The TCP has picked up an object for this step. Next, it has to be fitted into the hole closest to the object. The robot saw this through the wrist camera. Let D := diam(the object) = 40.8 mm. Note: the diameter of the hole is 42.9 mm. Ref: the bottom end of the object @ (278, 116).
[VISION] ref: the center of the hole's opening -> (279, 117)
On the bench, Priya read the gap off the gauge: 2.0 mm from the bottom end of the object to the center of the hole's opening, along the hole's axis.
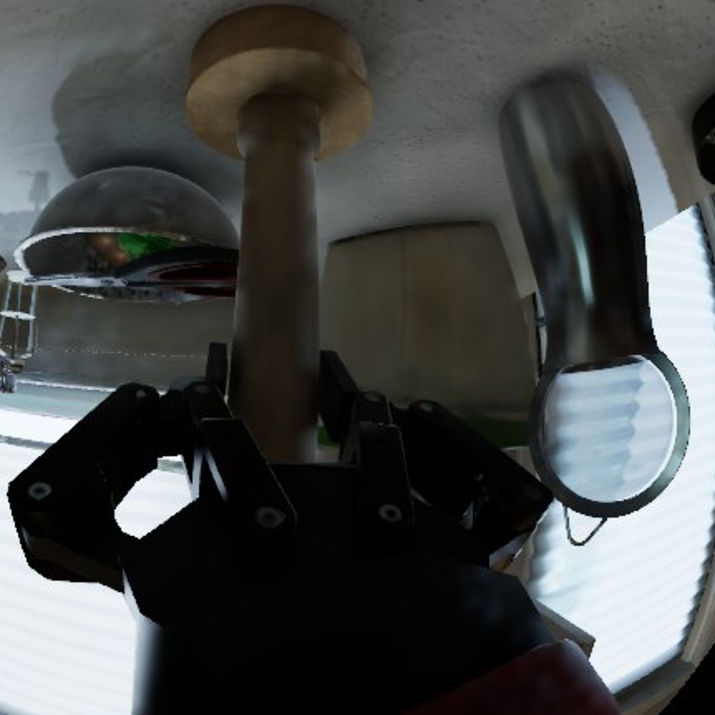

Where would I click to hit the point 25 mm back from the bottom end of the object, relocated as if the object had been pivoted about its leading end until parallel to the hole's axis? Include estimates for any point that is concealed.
(280, 156)
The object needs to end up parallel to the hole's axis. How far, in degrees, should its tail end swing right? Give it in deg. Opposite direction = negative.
1
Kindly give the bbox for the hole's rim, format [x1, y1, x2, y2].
[237, 90, 321, 140]
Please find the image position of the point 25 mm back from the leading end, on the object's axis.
(279, 155)
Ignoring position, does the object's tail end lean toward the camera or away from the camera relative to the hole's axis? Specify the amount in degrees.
1° toward
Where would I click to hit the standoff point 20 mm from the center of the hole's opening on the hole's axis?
(280, 147)
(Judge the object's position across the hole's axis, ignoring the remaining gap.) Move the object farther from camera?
Yes
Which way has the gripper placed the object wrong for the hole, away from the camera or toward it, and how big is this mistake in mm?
Toward the camera, 3 mm.
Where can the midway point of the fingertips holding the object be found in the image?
(270, 367)
